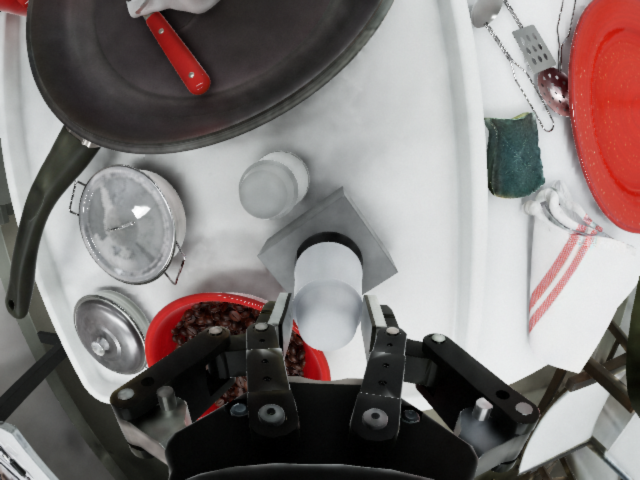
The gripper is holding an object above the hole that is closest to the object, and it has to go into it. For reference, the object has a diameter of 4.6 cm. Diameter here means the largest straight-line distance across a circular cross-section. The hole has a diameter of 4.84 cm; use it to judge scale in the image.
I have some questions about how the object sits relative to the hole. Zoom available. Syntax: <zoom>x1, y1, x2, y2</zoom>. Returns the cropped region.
<zoom>260, 210, 410, 360</zoom>
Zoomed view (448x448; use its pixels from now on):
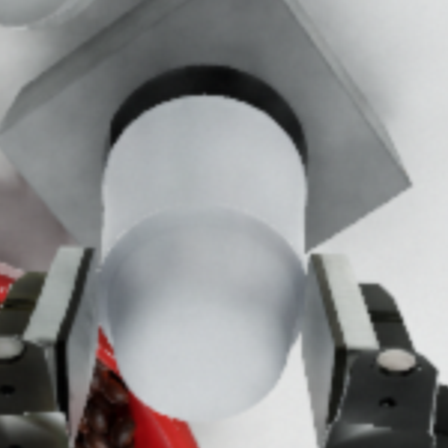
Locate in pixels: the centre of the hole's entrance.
(205, 163)
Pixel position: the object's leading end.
(204, 190)
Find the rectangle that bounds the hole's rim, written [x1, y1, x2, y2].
[103, 64, 308, 254]
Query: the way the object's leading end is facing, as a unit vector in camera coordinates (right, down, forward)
[0.03, -0.31, 0.95]
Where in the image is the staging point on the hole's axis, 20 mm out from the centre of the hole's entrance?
(204, 198)
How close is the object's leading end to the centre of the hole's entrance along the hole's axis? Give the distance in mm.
9 mm
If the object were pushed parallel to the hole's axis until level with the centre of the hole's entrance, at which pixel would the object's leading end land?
(204, 174)
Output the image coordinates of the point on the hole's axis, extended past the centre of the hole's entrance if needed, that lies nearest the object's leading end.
(204, 178)
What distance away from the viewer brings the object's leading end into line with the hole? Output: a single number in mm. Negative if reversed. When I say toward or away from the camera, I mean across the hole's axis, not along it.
-3
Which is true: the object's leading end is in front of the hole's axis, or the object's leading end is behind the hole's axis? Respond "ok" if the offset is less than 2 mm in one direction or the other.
Behind
